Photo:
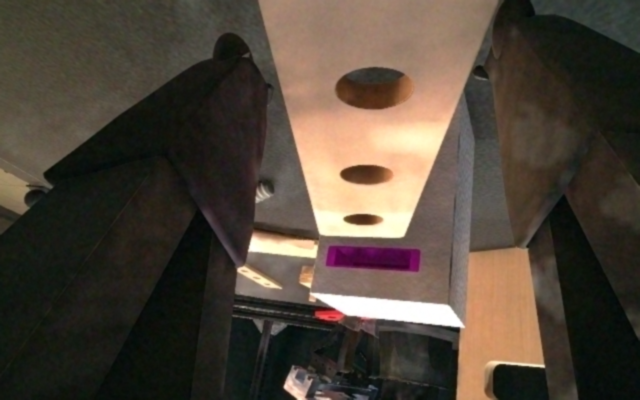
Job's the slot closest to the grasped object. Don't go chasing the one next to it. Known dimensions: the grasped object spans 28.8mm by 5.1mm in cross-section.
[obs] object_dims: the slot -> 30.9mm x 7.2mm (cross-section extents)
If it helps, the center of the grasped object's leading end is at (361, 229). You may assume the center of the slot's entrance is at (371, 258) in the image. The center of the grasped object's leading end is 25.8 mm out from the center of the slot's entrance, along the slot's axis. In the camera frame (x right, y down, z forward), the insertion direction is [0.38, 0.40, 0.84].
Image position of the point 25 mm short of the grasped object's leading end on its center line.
(363, 207)
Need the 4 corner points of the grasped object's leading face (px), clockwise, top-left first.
(321, 221), (402, 223), (402, 238), (321, 236)
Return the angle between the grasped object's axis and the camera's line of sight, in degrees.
15.1°
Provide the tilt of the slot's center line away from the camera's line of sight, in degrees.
24.0°
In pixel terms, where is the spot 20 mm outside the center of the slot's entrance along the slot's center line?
(355, 241)
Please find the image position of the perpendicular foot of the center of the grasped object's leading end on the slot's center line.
(349, 236)
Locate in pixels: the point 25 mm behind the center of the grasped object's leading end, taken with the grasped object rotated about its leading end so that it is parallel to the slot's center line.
(336, 201)
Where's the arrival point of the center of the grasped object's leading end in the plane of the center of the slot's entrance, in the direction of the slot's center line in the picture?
(382, 252)
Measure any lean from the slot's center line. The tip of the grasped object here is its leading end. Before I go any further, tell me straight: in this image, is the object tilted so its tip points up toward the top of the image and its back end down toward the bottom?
Yes
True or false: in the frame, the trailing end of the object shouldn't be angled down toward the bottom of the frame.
True
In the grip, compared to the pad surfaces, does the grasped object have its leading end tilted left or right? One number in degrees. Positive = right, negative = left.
-6.0
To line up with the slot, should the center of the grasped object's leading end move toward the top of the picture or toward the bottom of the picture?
Down
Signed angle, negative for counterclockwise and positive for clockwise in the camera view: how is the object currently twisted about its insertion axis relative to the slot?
-6.0°
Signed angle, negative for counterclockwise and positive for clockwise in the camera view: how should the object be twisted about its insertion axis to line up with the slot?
6.0°
